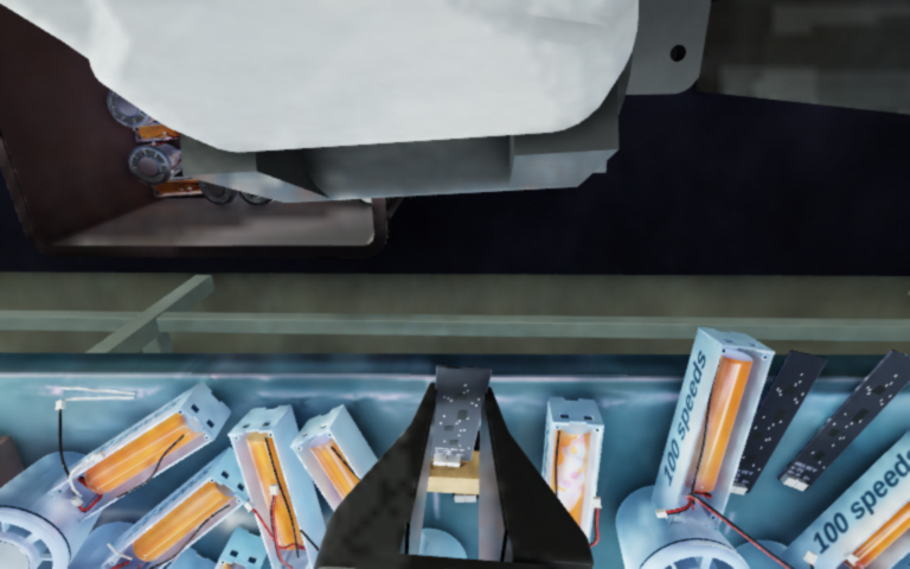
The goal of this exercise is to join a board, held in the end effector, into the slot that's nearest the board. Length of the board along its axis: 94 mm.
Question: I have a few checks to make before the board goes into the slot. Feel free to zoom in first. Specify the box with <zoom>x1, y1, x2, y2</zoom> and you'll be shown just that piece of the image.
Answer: <zoom>370, 390, 490, 510</zoom>
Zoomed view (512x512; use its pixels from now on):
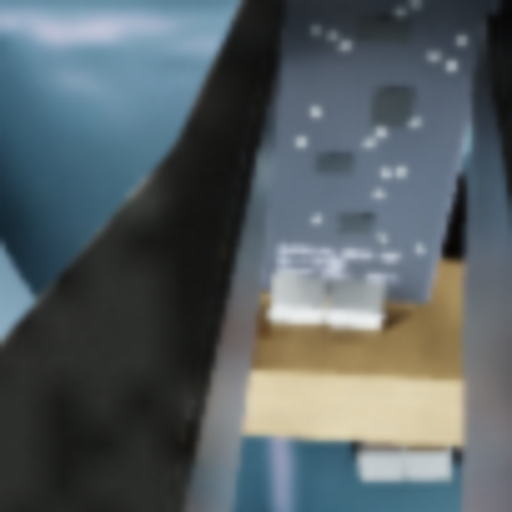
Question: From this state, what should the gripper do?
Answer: Tilt the board's back end 4 deg to the left, pivoting on its leading end. Move the board 2 mm to the left and 3 mm away from the viewer. Then slide it straight in.
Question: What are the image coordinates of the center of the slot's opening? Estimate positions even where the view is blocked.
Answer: (332, 319)
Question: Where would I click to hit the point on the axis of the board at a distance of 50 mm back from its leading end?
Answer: (369, 138)
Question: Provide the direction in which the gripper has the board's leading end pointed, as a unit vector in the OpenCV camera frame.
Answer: [-0.06, 0.61, 0.79]
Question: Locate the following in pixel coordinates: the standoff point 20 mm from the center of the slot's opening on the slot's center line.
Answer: (326, 259)
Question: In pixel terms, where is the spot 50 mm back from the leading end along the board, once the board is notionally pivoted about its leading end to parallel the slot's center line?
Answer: (330, 129)
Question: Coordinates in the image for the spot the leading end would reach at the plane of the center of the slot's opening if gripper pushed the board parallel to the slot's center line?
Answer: (346, 347)
